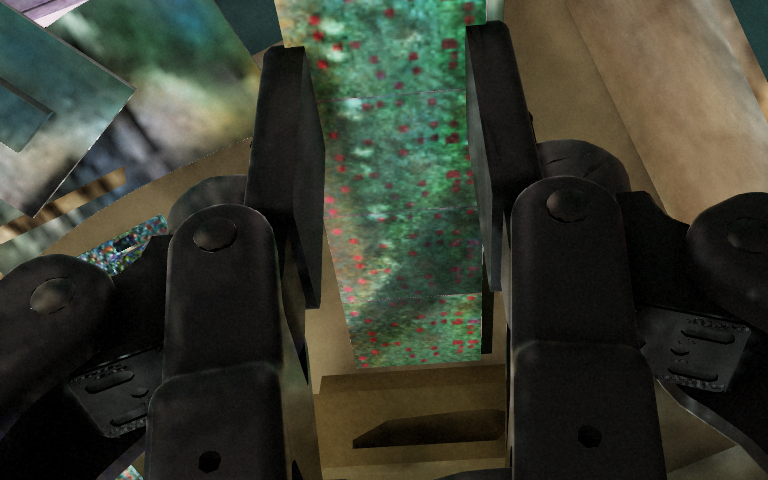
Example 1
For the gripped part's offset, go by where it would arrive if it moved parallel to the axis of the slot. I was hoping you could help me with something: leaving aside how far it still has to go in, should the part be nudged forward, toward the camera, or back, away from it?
forward

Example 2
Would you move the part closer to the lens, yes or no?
Yes

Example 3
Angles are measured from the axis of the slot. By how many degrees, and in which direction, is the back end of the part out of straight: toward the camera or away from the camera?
3°, away from the camera
